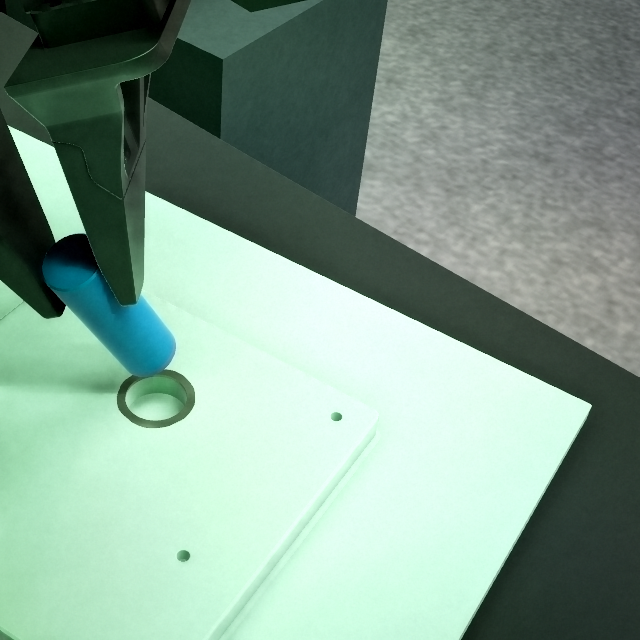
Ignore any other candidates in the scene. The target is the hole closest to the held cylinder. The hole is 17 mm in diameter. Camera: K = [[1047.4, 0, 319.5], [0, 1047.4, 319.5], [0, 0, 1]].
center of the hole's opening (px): [156, 397]
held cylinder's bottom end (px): [149, 351]
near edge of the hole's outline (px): [157, 420]
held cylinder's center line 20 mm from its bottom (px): [120, 318]
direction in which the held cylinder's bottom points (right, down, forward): [0.23, 0.45, 0.86]
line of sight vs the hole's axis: 41°
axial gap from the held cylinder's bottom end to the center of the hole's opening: 12 mm
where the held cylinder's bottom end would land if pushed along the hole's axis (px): [150, 381]
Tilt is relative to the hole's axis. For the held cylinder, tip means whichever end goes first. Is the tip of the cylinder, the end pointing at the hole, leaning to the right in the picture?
Yes
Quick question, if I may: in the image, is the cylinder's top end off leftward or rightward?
It is off 21° leftward.
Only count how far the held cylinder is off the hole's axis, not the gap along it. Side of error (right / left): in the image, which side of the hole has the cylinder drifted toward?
Left
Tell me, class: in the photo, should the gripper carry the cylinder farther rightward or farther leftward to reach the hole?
It should carry it farther rightward.
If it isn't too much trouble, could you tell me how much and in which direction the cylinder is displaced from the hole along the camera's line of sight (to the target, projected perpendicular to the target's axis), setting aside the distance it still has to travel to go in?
6 mm away from the camera
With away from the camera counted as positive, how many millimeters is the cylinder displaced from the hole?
6 mm
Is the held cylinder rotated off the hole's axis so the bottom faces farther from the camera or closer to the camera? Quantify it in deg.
16° farther
